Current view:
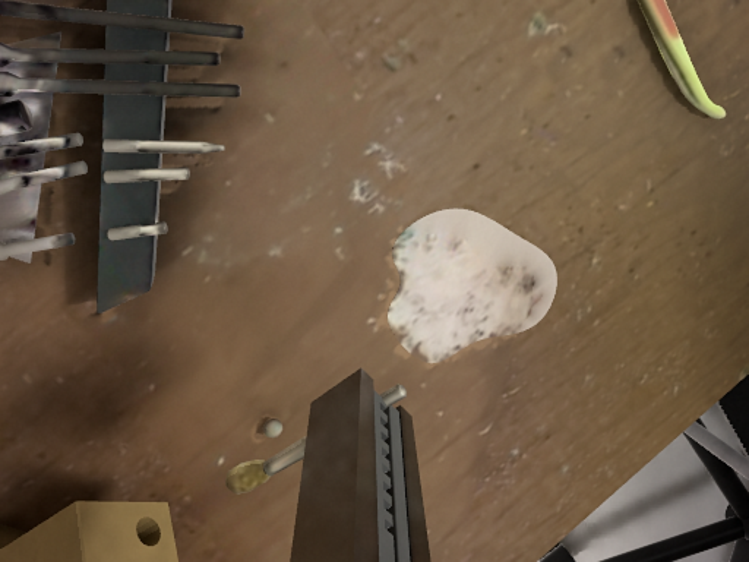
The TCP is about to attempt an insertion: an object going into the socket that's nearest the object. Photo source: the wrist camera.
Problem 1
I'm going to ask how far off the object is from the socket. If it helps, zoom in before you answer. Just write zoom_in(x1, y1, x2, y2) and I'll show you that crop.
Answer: zoom_in(50, 302, 310, 562)
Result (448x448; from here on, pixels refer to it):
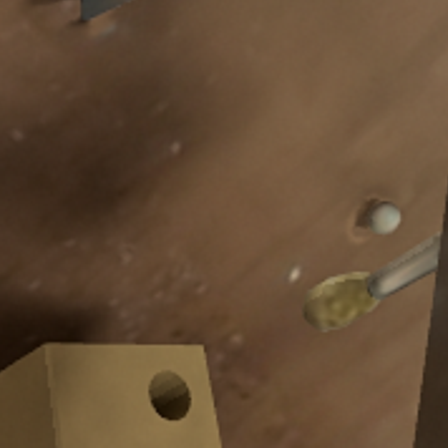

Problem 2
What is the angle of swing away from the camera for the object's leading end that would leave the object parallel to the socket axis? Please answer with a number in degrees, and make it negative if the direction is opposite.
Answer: 0

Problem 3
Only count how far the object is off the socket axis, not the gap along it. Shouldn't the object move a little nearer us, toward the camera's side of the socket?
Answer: No

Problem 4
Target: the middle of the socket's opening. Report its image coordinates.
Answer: x=170, y=395

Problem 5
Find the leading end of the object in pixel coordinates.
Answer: x=310, y=316

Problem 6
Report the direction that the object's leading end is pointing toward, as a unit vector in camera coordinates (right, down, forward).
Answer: [-0.76, 0.51, 0.41]

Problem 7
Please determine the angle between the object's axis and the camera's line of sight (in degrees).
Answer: 50

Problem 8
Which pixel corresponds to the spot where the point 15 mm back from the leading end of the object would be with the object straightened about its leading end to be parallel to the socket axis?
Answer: x=399, y=265

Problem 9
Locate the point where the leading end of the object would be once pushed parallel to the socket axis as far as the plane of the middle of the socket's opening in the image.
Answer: x=162, y=402

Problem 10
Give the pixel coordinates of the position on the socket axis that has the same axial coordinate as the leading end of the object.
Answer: x=317, y=310

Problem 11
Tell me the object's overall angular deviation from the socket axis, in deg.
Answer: 0
